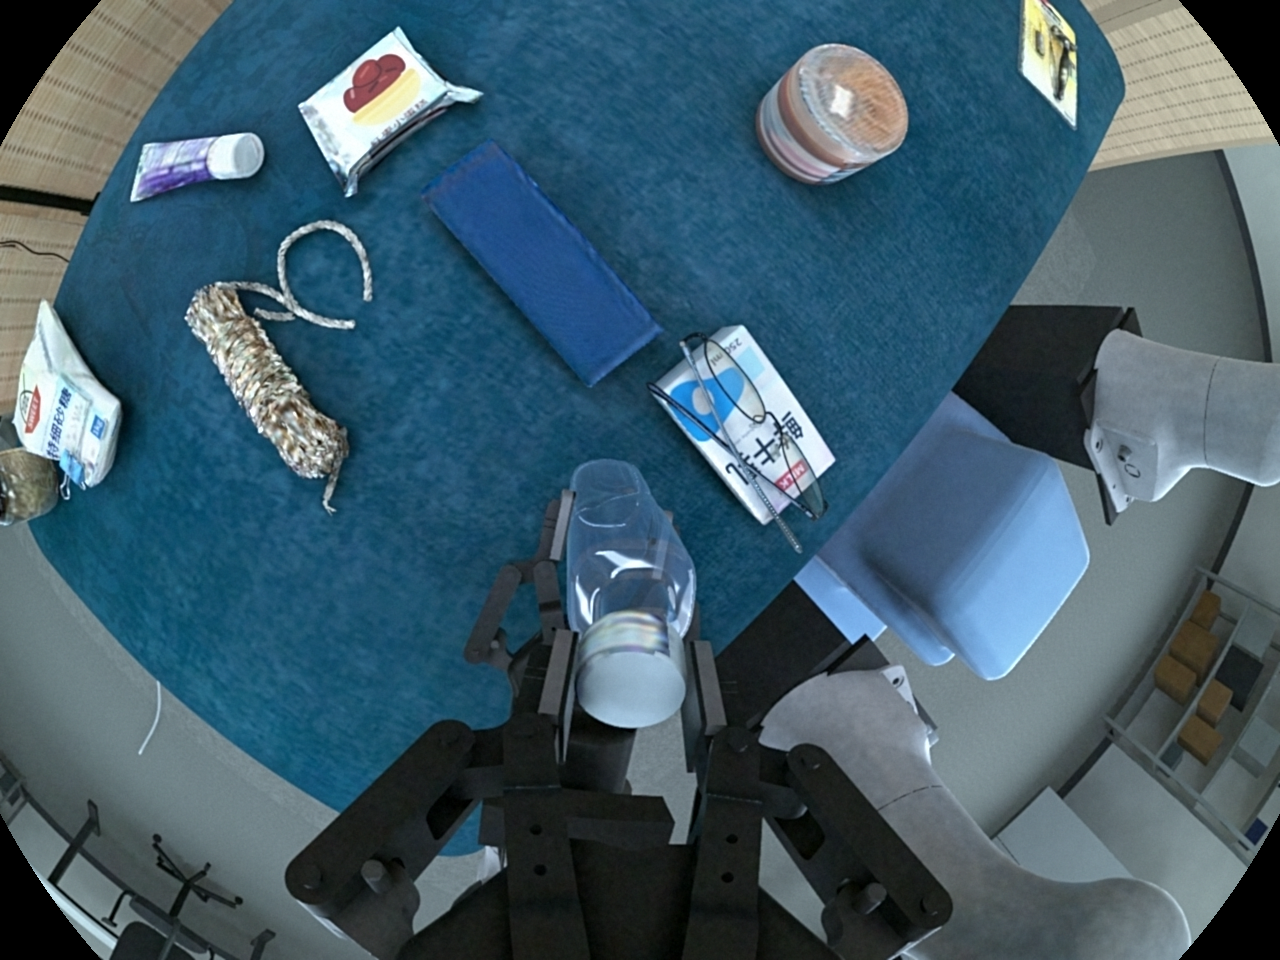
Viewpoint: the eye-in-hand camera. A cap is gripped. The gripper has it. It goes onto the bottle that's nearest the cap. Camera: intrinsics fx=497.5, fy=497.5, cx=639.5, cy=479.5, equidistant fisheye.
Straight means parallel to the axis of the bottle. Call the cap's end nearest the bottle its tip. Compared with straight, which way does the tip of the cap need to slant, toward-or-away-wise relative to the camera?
Away from the camera

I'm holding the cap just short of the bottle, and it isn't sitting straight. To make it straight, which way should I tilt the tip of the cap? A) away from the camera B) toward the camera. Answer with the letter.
A

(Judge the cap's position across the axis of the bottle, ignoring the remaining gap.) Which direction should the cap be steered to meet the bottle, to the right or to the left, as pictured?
It should be steered to the right.

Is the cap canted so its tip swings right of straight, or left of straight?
Right

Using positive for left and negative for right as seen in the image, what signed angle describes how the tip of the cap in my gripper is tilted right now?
-8°

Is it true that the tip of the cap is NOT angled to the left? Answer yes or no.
yes
